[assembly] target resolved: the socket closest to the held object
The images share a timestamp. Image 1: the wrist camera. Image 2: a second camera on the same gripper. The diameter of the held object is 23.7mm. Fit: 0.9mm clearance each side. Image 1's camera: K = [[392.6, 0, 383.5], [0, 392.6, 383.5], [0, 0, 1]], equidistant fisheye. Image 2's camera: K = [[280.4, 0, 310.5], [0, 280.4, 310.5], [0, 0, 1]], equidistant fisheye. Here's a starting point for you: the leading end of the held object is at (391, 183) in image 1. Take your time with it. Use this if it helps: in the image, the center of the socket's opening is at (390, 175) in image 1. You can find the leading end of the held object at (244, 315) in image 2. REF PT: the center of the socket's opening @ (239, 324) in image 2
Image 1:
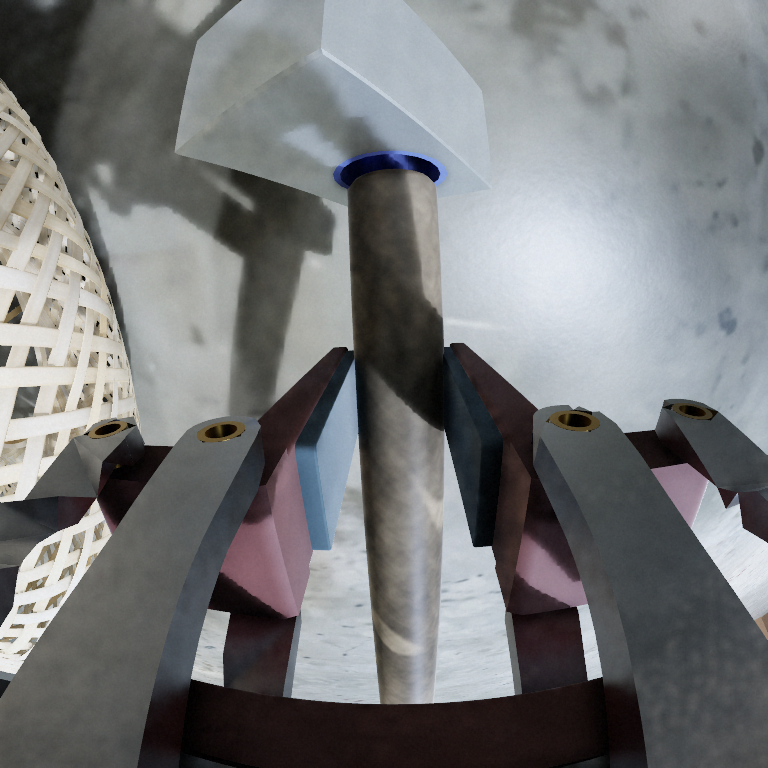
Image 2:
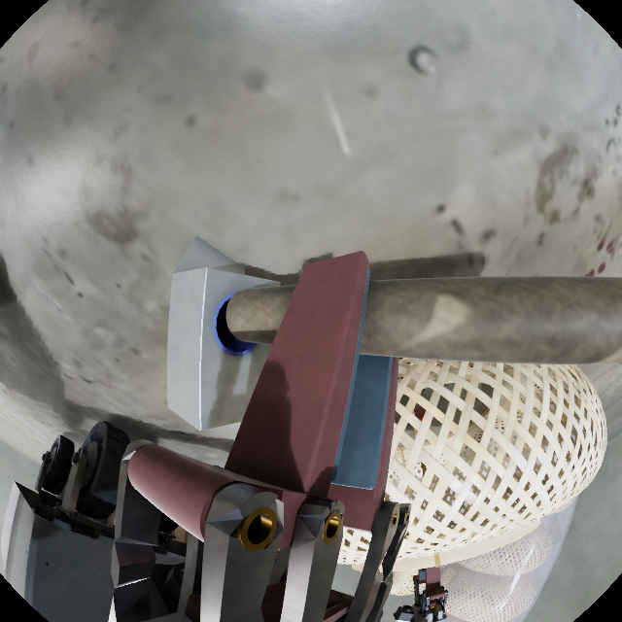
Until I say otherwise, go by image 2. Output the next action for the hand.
Move the held object 4.3 mm toward the bottom of the picture and 2.2 mm nearer to the camera. Then push it straight in.
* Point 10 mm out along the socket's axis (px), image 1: (391, 210)
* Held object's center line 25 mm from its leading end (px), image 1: (395, 272)
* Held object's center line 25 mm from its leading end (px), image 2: (284, 316)
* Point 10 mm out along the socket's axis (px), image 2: (254, 325)
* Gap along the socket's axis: 0.4 mm
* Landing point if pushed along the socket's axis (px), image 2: (244, 315)
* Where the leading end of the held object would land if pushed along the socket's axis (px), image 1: (391, 182)
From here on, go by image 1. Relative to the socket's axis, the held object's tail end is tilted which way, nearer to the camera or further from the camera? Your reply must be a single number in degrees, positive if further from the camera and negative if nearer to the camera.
1.0
